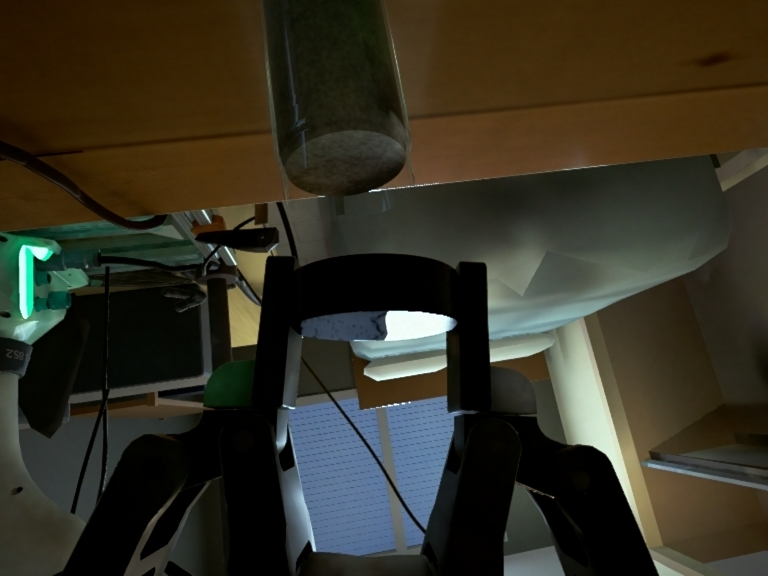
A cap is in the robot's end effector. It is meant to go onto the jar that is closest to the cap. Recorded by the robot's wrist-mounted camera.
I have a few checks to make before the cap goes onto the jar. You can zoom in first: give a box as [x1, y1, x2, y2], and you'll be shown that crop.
[160, 40, 590, 470]
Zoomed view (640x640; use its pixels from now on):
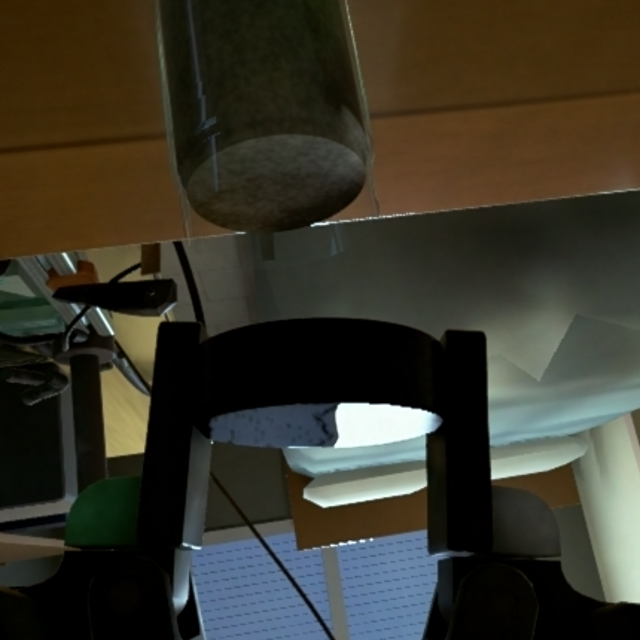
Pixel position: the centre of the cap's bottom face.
[318, 358]
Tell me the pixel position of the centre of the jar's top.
[277, 189]
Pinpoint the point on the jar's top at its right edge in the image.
[366, 177]
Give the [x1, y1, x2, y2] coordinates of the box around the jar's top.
[186, 134, 366, 233]
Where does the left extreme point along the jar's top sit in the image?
[187, 202]
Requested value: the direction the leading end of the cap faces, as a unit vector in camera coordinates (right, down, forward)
[-0.03, -0.96, 0.26]
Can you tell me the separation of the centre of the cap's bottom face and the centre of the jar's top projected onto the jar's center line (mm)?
39 mm
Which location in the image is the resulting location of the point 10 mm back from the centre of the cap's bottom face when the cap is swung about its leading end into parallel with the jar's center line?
[326, 411]
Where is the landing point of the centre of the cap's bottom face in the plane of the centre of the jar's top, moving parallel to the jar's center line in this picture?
[288, 170]
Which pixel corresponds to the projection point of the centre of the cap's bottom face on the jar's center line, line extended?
[304, 370]
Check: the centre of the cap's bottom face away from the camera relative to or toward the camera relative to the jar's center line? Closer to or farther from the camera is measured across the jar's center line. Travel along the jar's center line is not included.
Toward
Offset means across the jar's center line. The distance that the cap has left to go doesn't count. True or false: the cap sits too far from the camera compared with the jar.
False
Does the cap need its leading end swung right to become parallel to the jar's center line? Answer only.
No
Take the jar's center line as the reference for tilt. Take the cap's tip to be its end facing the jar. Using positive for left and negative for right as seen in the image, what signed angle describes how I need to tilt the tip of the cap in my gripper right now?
6.9°
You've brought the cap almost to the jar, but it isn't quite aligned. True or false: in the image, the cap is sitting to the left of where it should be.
False
